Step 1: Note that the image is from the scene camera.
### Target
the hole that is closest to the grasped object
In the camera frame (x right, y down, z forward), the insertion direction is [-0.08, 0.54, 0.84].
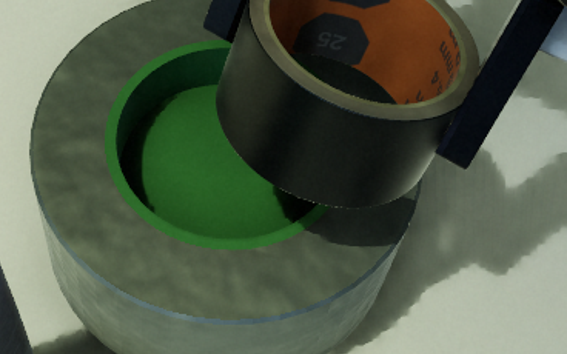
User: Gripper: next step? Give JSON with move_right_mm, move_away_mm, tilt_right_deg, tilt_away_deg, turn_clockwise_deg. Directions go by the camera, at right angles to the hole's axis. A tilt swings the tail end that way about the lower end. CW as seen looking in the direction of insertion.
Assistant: {"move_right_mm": -19.4, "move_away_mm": 5.0, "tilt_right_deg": -9, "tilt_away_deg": -12, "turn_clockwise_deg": 0}

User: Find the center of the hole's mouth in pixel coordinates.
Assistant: [229, 137]

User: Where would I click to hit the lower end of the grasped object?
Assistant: [323, 119]

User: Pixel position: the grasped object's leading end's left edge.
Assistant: [216, 87]

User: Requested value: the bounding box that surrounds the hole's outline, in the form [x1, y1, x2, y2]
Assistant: [116, 48, 340, 238]

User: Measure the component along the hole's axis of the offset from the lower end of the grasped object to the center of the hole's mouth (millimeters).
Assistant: 21.0 mm

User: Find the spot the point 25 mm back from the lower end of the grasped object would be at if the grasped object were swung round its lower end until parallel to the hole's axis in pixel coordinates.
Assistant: [341, 45]

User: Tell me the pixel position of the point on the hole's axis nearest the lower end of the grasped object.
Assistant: [234, 84]

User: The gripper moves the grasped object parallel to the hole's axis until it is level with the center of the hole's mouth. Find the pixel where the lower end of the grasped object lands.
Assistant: [311, 170]

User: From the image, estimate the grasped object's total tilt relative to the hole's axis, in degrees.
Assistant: 15 degrees
